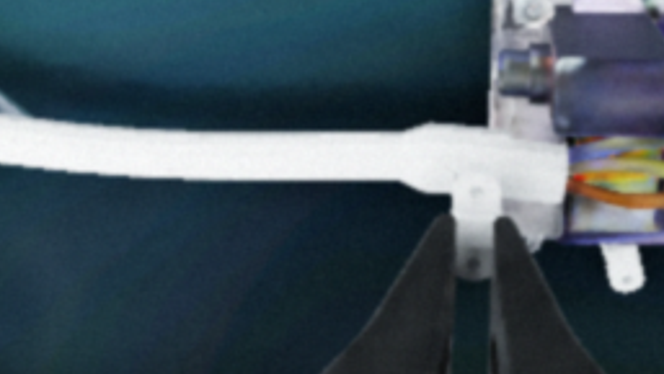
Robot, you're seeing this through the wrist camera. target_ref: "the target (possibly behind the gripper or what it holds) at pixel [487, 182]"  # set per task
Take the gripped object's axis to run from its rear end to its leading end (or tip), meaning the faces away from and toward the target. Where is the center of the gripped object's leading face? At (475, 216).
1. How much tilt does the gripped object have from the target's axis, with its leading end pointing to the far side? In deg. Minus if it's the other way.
1
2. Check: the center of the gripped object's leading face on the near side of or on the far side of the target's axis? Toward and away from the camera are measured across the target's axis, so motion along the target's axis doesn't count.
far side
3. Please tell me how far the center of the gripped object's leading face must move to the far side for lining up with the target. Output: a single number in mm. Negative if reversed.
-3.4
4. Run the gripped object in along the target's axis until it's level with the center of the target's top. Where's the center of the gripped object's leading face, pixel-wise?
(476, 198)
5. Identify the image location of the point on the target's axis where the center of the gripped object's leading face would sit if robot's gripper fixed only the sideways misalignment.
(487, 199)
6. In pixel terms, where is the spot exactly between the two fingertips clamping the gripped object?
(474, 244)
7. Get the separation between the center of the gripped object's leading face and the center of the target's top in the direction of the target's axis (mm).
4.5
